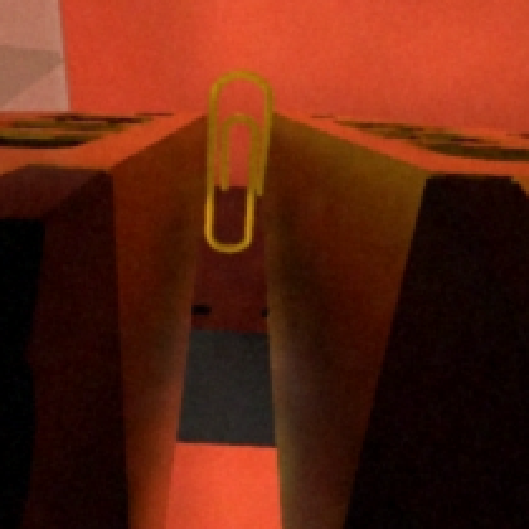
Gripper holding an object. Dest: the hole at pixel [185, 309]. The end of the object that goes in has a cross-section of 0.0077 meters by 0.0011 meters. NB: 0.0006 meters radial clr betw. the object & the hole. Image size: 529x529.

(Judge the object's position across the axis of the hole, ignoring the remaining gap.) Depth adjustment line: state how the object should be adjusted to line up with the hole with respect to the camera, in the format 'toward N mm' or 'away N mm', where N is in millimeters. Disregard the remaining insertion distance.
toward 2.0 mm
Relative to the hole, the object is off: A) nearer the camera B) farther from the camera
B
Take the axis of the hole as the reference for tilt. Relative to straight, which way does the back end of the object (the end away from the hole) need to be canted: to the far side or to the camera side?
Far side
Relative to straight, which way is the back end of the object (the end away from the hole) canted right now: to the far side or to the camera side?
Camera side
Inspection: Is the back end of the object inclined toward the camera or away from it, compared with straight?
The back end is inclined 10° toward the camera.
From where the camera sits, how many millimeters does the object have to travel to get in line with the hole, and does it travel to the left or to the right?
7.1 mm, to the left
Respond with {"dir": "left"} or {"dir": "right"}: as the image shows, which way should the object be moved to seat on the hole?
{"dir": "left"}
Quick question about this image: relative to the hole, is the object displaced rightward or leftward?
It's displaced rightward.
